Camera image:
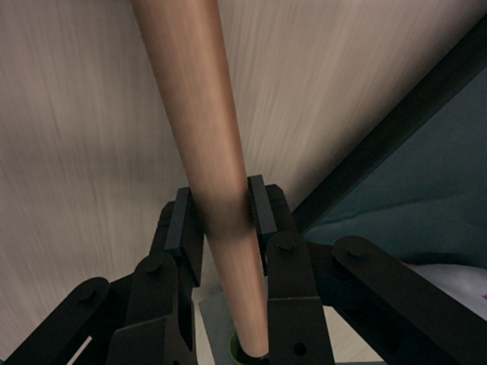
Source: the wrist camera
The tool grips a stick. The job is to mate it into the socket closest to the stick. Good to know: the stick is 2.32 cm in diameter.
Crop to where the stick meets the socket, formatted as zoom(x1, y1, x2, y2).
zoom(200, 235, 330, 365)
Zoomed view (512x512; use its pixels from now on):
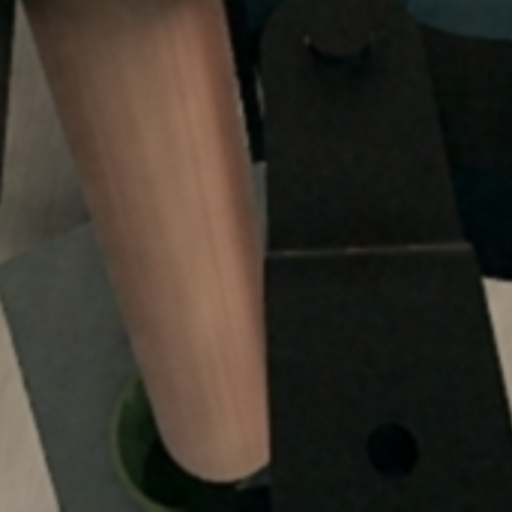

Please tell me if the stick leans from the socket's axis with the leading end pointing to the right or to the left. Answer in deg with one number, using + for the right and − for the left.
-2

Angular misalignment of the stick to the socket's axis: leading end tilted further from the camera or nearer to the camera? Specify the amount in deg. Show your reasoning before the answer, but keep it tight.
If it were straight, the stick would be seen about 22° from end-on
It's seen about 25° from end-on
Its rear end leans 25 - 22 = 3° further from the camera, so its leading end points nearer to the camera
=> nearer, 3°
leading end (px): [223, 411]
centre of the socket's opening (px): [187, 428]
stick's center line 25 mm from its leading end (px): [206, 337]
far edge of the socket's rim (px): [163, 359]
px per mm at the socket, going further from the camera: 6.0
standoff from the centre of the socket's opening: 3.7 mm
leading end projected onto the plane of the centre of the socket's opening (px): [226, 419]
